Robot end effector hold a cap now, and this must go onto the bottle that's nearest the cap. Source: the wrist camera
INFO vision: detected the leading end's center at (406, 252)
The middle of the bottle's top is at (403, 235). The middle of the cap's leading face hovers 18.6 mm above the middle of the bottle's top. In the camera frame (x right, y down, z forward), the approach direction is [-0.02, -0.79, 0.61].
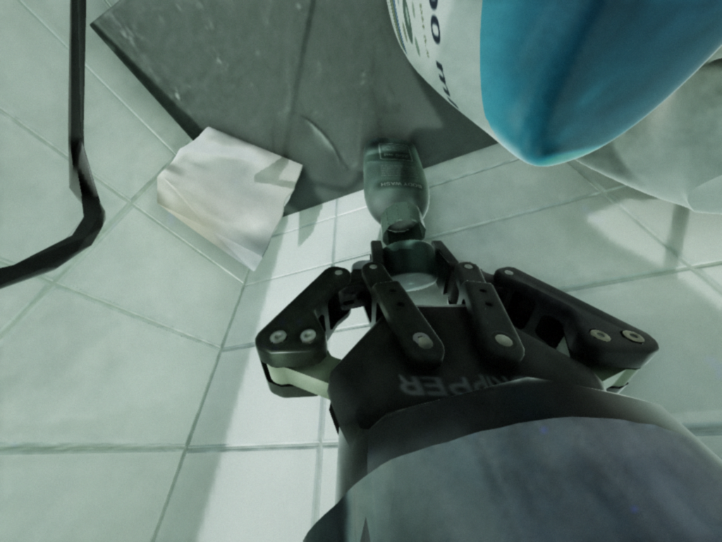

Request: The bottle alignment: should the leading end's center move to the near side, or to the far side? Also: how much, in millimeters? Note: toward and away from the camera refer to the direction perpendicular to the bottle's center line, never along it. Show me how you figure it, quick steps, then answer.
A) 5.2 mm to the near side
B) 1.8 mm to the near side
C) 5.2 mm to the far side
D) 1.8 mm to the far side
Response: Leading end at (406, 252), bottle at (403, 235)
Gap along the axis ≈ 18.6 mm
Pushed straight on, it lands at (402, 233)
Its miss has a component of 1.7 px to the near side
Scale that way ≈ 0.95 px/mm
Offset = 1.7 / 0.95 = 1.8 mm
=> D
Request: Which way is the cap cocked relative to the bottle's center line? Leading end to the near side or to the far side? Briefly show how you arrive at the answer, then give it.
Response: Leading end at (406, 252)
20 mm back along its center line: (409, 278)
If it were straight, that would be at (410, 274)
The difference has a component of 3.6 px to the far side
At about 0.88 px/mm, that's 3.6 / 0.88 = 4.1 mm
Its rear end leans asin(4.1 / 20) = 12° that way, so its leading end points to the near side
=> Near side
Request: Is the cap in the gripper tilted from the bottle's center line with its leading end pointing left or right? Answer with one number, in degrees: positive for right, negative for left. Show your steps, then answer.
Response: Leading end at (406, 252)
20 mm back along its center line: (409, 278)
If it were straight, that would be at (410, 274)
The difference has a component of 2.3 px left
At about 1.55 px/mm, that's 2.3 / 1.55 = 1.5 mm
Its rear end leans asin(1.5 / 20) = 4° that way, so its leading end points right
=> 4
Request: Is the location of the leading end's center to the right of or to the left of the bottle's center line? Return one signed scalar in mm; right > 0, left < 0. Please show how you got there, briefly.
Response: Leading end at (406, 252), bottle at (403, 235)
Gap along the axis ≈ 18.6 mm
Pushed straight on, it lands at (402, 233)
Its miss has a component of 0.4 px left
Scale that way ≈ 1.35 px/mm
Offset = 0.4 / 1.35 = 0.3 mm
=> -0.3
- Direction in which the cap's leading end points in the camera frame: [0.00, -0.90, 0.43]
